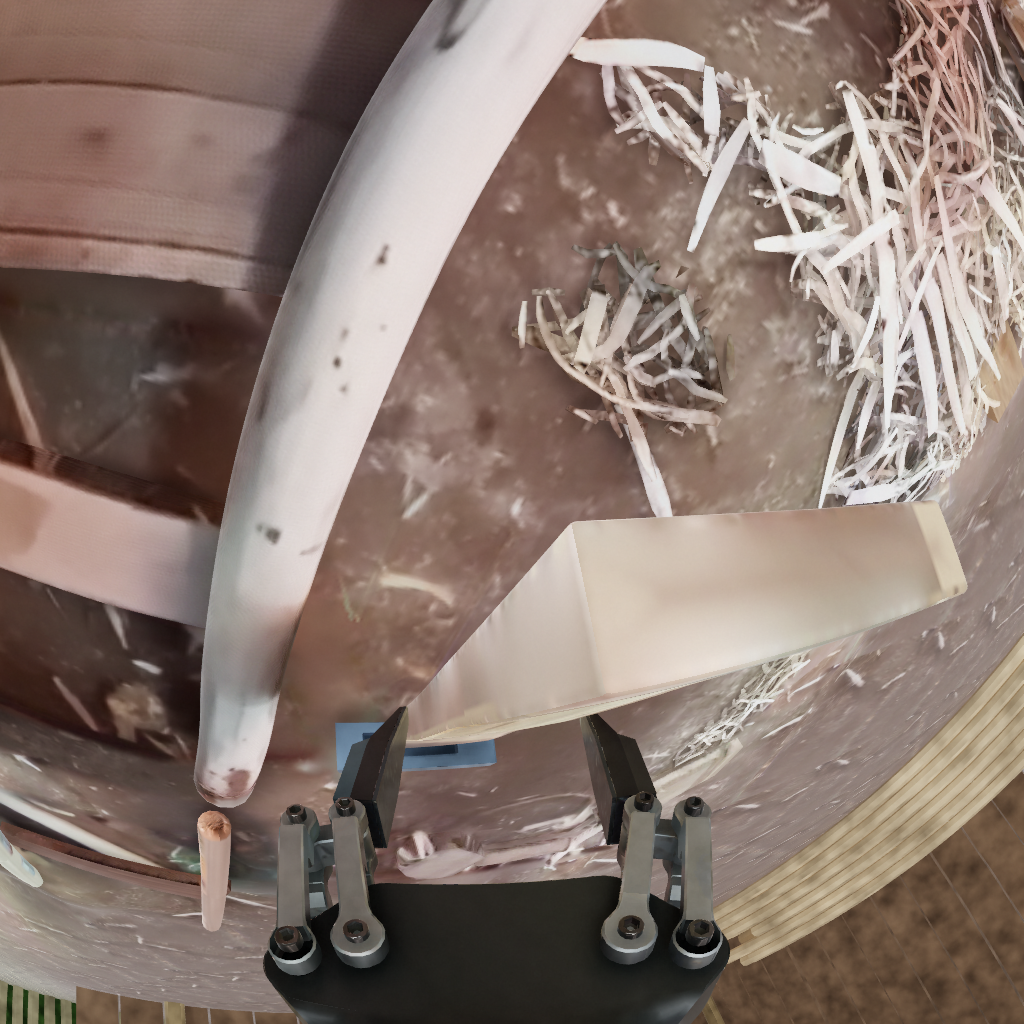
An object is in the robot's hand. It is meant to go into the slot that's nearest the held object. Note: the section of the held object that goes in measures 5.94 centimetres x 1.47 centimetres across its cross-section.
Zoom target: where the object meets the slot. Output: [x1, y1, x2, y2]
[320, 550, 580, 810]
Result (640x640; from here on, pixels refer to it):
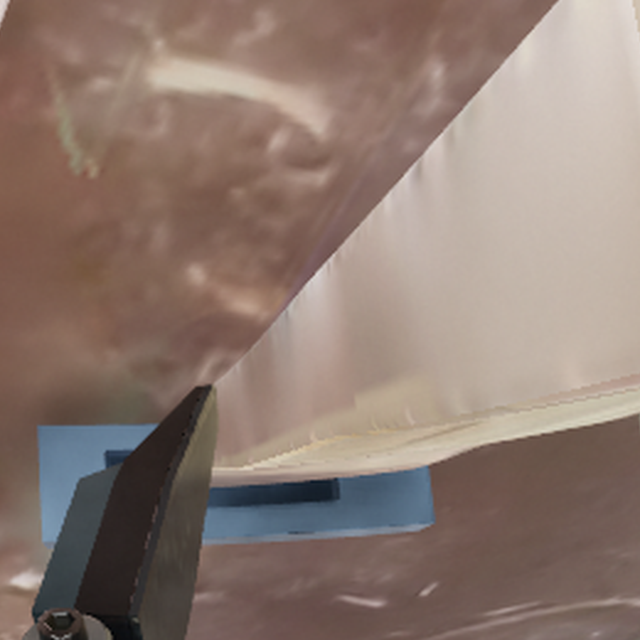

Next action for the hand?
Tilt the object's back end 6 degrees up in the image, pivoting on its leading end. Shift the object 18.5 mm left and 6.0 mm down in the image. Then push it straight in.

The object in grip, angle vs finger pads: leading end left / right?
Left

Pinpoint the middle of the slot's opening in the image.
(222, 477)

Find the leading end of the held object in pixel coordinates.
(299, 454)

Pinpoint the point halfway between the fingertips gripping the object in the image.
(427, 392)

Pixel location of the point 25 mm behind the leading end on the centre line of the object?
(312, 450)

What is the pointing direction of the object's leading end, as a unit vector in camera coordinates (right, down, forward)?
[-0.26, 0.44, 0.86]

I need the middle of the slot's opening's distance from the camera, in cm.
35.4 cm

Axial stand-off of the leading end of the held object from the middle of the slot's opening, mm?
Can't tell exactly when looking along the axis: about 0 to 17 mm. A side view would settle it.

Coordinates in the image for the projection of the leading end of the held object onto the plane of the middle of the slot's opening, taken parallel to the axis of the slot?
(293, 460)

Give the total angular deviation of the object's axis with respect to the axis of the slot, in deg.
6
